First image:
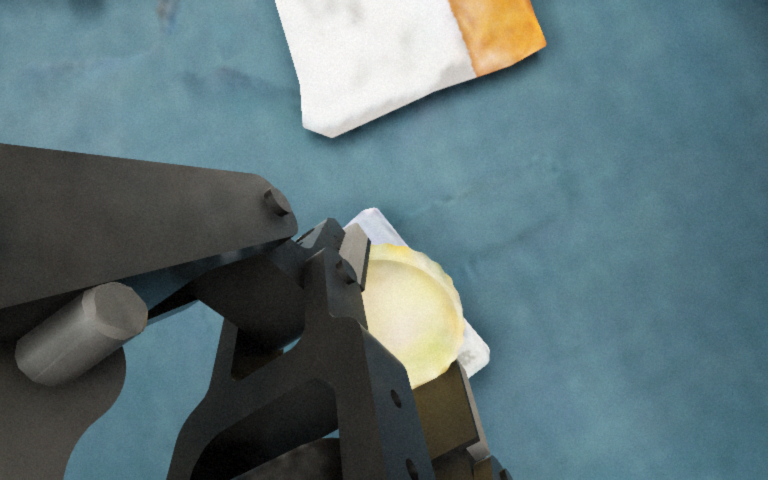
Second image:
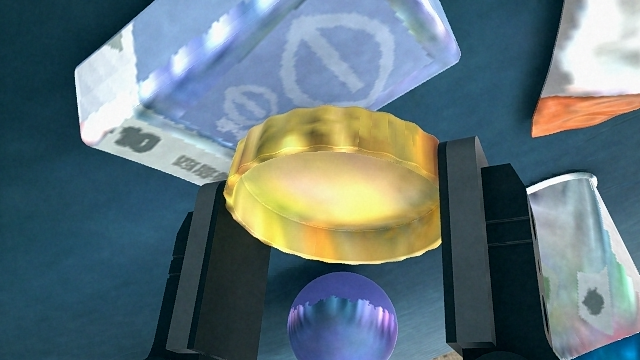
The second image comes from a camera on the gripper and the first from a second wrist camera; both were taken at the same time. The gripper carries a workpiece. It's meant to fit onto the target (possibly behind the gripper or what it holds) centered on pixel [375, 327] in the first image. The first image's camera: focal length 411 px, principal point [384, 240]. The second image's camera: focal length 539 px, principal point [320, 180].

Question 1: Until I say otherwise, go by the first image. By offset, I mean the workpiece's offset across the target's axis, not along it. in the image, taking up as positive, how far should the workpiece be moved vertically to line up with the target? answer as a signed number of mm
-7.9 mm
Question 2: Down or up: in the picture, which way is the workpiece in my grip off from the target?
up
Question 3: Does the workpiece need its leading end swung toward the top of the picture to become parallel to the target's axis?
no
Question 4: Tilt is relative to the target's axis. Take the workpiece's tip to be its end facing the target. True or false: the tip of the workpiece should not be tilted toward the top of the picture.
True
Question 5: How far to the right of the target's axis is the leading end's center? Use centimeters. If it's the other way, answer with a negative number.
0.53
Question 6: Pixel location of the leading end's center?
[385, 311]
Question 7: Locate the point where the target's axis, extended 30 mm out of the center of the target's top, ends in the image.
[363, 343]
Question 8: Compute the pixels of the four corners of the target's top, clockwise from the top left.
[264, 291], [365, 208], [492, 364], [385, 449]
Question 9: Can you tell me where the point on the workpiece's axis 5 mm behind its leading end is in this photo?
[384, 320]
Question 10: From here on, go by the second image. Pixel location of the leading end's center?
[343, 176]
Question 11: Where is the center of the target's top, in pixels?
[286, 101]
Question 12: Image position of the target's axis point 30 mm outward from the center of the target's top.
[329, 218]
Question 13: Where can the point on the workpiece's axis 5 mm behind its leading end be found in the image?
[341, 195]
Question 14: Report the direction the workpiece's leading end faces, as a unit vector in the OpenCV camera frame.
[0.11, -0.84, 0.54]
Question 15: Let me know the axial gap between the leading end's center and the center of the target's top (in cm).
1.84
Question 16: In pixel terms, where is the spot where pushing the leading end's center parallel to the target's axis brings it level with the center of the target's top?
[317, 110]
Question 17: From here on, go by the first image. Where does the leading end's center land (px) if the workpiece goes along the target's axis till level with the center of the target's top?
[389, 305]
